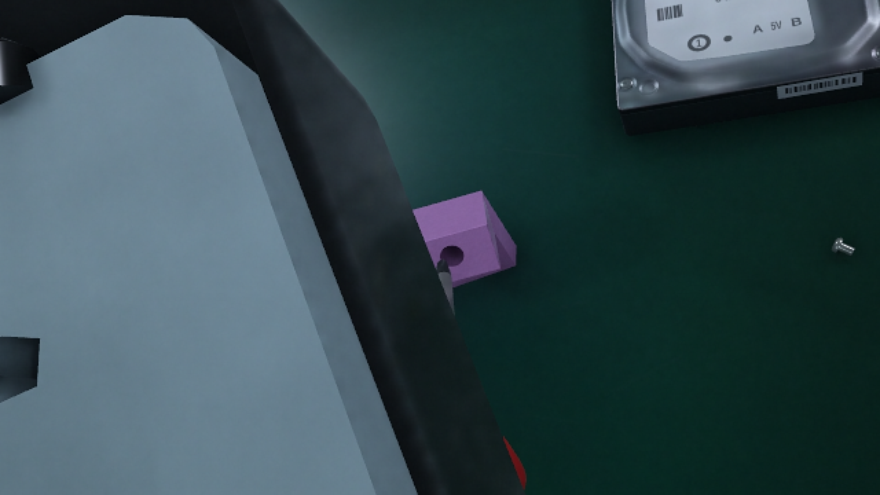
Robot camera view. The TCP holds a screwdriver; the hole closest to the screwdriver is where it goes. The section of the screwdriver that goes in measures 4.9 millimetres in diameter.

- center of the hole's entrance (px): x=451, y=256
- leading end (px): x=442, y=260
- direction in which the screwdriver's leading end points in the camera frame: [-0.01, -0.38, 0.93]
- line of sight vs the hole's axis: 28°
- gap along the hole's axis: 21.9 mm
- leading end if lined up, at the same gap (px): x=454, y=288
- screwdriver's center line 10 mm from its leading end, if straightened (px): x=443, y=276
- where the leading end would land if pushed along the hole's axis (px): x=440, y=229

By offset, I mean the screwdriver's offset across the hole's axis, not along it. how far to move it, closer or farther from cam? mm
farther, 10.4 mm

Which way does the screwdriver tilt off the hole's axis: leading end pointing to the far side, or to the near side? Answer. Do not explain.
far side

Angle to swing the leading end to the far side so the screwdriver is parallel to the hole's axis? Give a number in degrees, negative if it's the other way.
-6
